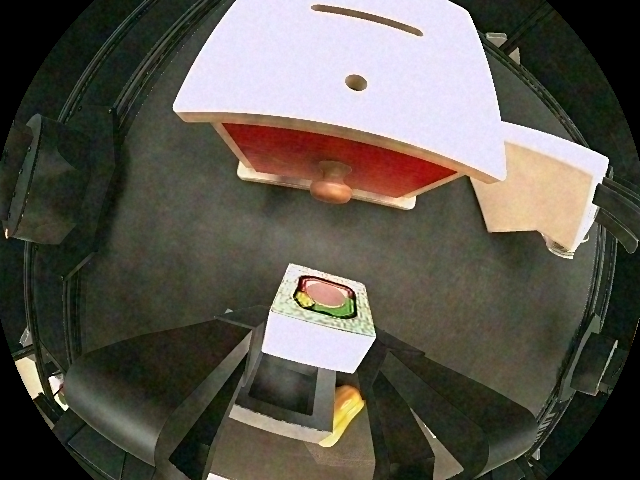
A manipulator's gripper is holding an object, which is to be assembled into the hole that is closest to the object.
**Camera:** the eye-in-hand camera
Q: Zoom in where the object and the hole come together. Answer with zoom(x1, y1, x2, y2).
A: zoom(150, 220, 380, 450)
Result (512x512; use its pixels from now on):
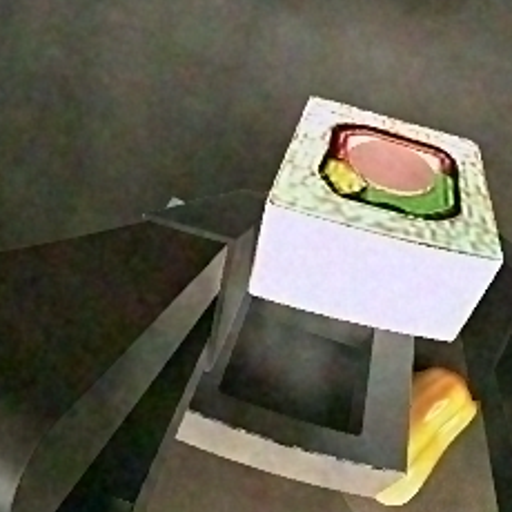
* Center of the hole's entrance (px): (304, 358)
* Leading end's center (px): (360, 252)
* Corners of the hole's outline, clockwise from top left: (256, 285), (374, 327), (361, 437), (217, 391)
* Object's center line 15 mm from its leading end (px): (382, 195)
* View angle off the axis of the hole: 34.5 deg
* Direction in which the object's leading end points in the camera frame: [-0.28, 0.90, 0.33]
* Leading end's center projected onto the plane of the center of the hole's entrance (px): (285, 379)
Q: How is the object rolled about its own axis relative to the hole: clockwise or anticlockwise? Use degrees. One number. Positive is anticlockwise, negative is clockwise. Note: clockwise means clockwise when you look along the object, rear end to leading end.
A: 1.3
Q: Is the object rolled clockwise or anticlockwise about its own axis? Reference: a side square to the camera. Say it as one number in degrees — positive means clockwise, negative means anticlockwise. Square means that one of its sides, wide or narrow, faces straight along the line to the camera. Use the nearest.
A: -9.3
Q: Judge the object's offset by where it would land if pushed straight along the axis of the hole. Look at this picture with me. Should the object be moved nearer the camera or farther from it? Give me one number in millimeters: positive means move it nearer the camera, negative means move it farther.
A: -9.5 mm
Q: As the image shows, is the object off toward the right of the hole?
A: No
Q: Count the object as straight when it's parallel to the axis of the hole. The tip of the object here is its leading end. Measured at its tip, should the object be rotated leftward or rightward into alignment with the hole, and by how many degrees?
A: Leftward, 6.1°
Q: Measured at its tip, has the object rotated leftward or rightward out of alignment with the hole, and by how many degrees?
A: Rightward, 6.1°
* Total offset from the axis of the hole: 9.6 mm
